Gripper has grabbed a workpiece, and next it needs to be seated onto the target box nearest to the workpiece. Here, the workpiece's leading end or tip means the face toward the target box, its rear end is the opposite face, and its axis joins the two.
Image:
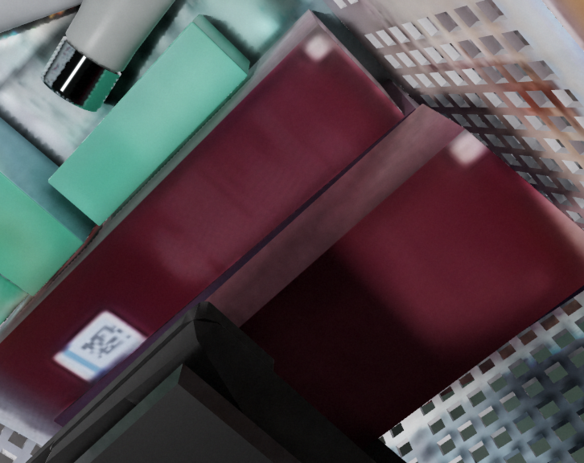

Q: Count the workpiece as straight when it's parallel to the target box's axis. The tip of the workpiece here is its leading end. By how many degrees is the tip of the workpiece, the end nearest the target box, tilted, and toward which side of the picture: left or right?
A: 2° to the right
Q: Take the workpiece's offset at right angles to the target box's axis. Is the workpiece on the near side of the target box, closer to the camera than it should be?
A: Yes
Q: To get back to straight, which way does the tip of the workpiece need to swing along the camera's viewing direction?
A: Toward the camera
